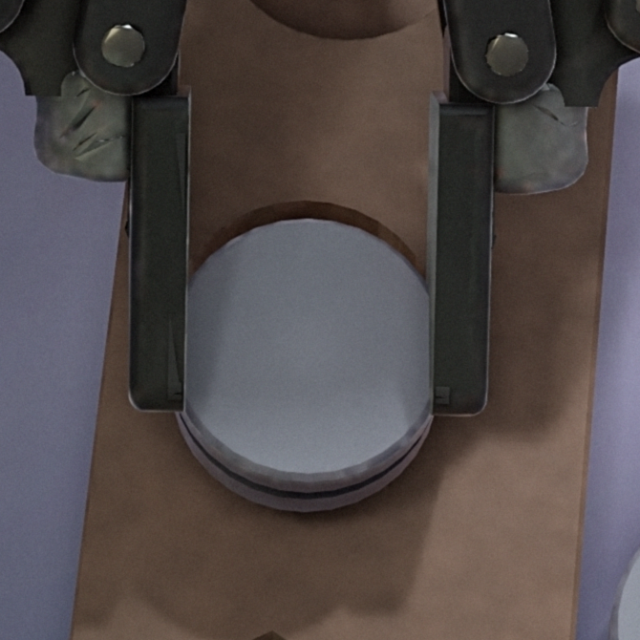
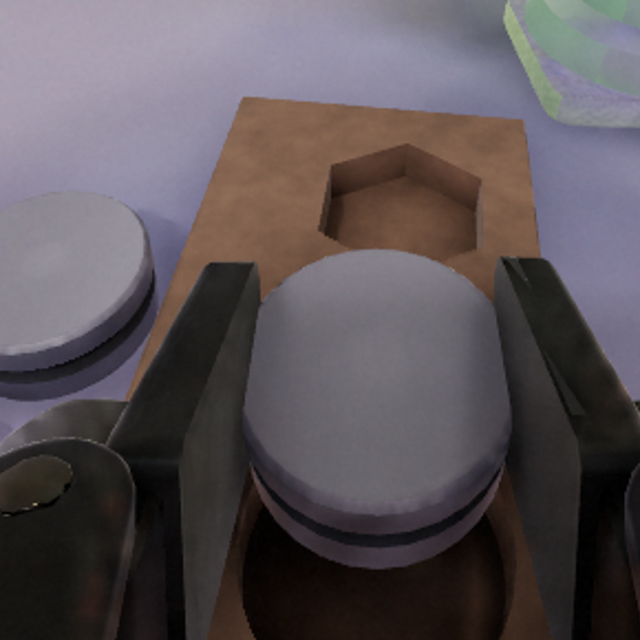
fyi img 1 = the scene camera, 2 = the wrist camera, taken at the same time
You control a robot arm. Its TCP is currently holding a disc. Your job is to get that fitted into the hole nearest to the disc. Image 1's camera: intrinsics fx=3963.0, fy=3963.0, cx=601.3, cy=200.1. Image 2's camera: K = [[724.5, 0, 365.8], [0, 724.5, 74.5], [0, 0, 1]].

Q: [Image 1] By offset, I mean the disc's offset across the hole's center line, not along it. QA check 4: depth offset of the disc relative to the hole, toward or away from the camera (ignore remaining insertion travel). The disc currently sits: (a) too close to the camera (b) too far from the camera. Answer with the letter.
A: a

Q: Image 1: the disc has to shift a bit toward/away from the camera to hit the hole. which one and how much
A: away, 10.4 mm

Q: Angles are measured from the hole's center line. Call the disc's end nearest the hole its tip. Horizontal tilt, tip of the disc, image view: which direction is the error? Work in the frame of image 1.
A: Left

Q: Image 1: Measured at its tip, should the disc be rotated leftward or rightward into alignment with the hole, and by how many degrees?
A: Rightward, 2.0°

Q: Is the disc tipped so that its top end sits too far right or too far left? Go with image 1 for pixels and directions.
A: right
